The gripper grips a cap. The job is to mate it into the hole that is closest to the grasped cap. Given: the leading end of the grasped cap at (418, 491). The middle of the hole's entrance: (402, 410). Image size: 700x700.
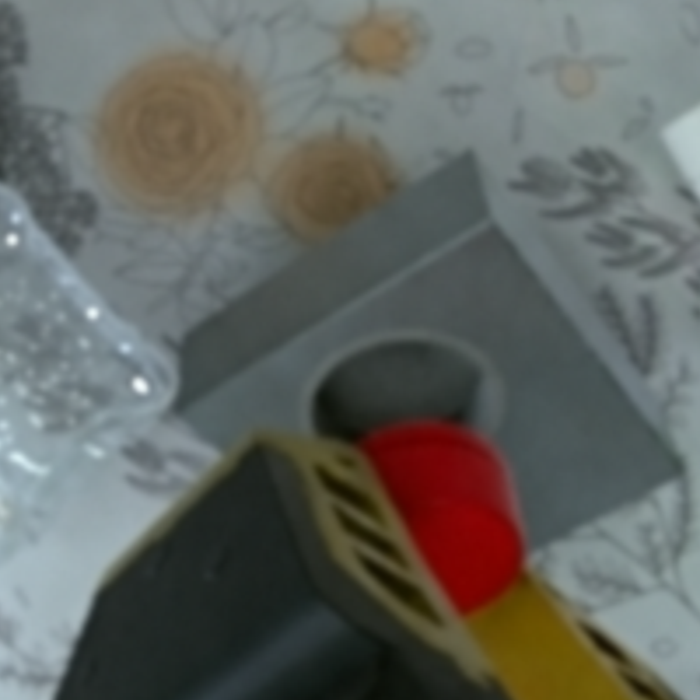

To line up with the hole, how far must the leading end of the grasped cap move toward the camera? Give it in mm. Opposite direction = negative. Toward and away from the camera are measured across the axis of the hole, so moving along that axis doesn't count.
-0.5
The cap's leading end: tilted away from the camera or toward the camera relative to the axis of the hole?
away
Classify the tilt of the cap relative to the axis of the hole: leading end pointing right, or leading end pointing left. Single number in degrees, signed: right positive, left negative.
0.3
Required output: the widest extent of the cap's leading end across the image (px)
184 px
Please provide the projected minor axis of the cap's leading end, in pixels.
130 px
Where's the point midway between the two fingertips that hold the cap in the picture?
(403, 519)
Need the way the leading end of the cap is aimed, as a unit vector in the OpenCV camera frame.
[-0.14, -0.62, 0.77]
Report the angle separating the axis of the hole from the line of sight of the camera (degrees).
44.0 deg
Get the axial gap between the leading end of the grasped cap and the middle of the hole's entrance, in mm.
19.5 mm
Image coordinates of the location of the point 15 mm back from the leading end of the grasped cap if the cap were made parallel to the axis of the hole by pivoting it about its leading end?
(429, 565)
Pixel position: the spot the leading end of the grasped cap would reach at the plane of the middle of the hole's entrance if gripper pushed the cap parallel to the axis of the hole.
(406, 408)
